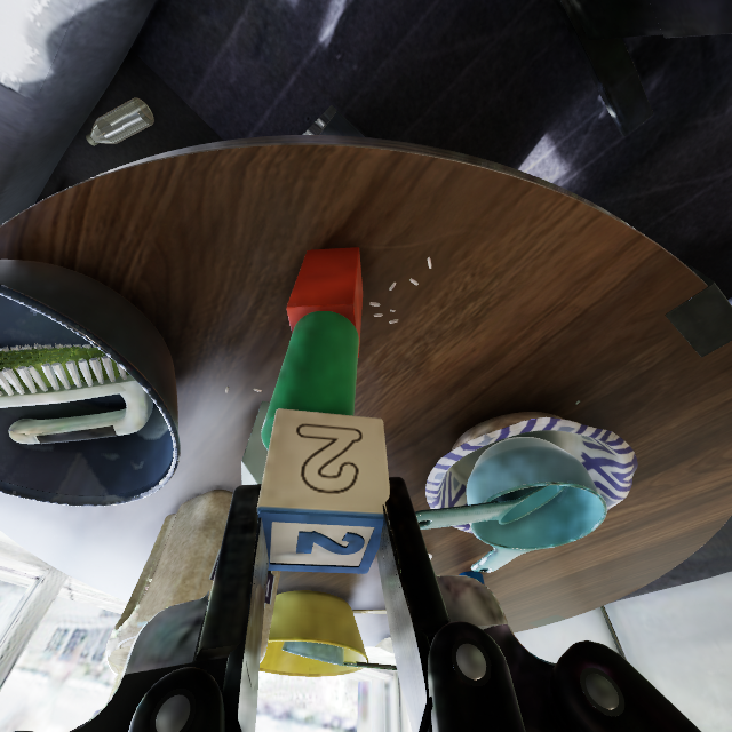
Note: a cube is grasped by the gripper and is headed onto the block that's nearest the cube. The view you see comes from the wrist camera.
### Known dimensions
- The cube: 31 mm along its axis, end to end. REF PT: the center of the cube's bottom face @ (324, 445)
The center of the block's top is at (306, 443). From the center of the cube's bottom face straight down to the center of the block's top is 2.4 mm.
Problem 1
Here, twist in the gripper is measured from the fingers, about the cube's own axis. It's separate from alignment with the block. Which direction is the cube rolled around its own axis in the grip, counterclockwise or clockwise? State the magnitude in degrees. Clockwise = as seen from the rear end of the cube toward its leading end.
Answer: 6° clockwise
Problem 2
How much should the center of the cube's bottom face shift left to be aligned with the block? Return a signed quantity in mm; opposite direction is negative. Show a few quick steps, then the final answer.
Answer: Leading end at (324, 445), block at (306, 443)
Gap along the axis ≈ 2.4 mm
Pushed straight on, it lands at (325, 439)
Its miss has a component of 18.7 px right
Scale that way ≈ 3.18 px/mm
Offset = 18.7 / 3.18 = 5.9 mm
=> 5.9
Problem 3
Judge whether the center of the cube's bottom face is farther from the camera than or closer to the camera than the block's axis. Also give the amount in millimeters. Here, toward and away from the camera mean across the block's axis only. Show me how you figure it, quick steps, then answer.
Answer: Leading end at (324, 445), block at (306, 443)
Gap along the axis ≈ 2.4 mm
Pushed straight on, it lands at (325, 439)
Its miss has a component of 6.5 px closer to the camera
Scale that way ≈ 2.02 px/mm
Offset = 6.5 / 2.02 = 3.2 mm
=> 3.2 mm closer
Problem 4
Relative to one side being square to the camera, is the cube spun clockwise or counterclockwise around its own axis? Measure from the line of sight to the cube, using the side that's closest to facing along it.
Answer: clockwise
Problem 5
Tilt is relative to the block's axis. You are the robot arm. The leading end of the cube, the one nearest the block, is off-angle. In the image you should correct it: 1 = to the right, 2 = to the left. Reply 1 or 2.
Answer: 1
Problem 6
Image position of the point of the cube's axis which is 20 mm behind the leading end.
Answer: (321, 505)
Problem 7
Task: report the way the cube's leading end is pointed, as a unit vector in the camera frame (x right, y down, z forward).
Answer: [-0.04, -0.64, 0.77]
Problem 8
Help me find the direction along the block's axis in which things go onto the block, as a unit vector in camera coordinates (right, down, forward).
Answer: [0.03, -0.63, 0.77]
